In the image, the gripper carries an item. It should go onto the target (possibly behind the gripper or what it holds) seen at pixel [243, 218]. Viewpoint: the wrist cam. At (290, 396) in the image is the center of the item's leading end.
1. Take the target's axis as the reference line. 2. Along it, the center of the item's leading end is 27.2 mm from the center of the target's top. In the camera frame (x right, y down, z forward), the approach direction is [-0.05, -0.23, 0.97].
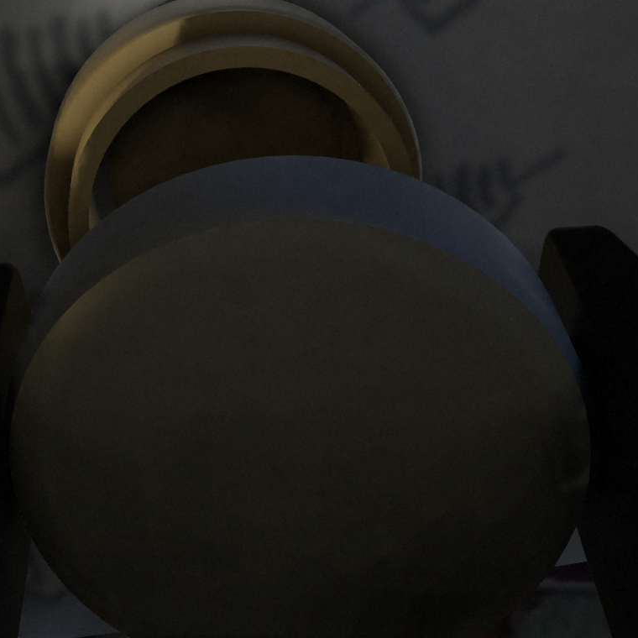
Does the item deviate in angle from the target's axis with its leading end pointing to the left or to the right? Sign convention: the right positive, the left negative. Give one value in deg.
9

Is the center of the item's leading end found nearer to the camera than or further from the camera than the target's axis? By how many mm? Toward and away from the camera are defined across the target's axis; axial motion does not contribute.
further, 3.9 mm

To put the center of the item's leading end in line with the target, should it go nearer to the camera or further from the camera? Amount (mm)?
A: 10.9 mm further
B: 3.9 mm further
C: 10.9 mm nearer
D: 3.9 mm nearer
D

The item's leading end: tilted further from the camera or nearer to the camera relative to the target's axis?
nearer

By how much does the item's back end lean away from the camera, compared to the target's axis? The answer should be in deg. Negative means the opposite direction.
6
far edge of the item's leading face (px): (359, 595)
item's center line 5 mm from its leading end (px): (292, 442)
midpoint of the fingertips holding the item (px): (259, 290)
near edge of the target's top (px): (190, 53)
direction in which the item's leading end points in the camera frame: [0.06, -0.38, 0.92]
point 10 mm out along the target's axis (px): (256, 257)
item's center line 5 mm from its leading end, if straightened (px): (301, 432)
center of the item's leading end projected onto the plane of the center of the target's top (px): (246, 257)
